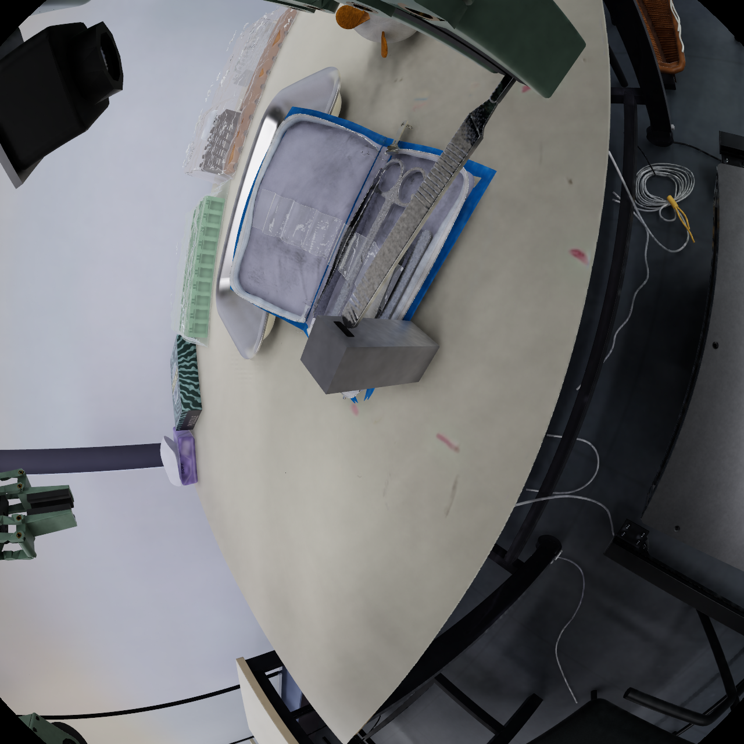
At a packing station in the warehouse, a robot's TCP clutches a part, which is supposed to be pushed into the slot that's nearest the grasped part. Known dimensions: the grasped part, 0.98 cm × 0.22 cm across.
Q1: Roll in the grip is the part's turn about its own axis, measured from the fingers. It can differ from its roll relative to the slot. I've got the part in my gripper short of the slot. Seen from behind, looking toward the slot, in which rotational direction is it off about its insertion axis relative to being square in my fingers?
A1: Counter-clockwise
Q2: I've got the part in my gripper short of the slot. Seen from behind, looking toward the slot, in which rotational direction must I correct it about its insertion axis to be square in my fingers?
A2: Clockwise
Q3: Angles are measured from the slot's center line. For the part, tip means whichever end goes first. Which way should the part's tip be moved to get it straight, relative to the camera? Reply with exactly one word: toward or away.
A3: toward
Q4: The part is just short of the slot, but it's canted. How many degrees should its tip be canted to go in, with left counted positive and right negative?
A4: -5.6°
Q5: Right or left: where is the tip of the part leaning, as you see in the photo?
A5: left
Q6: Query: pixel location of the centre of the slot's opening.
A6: [343, 328]
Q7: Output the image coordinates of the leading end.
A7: [346, 324]
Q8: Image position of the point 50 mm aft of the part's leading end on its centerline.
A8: [405, 229]
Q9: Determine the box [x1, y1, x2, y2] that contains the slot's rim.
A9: [332, 321, 355, 336]
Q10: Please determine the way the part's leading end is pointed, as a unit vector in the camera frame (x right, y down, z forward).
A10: [-0.45, 0.57, 0.69]
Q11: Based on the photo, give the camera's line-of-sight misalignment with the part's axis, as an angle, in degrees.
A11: 50.3 degrees
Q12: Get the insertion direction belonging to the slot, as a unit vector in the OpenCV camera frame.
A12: [-0.40, 0.78, 0.48]
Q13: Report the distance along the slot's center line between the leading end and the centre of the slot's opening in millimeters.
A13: 2.2 mm
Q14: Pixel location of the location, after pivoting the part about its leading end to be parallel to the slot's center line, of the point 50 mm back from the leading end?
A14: [396, 215]
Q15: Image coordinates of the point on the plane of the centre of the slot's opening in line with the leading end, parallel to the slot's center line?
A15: [344, 329]
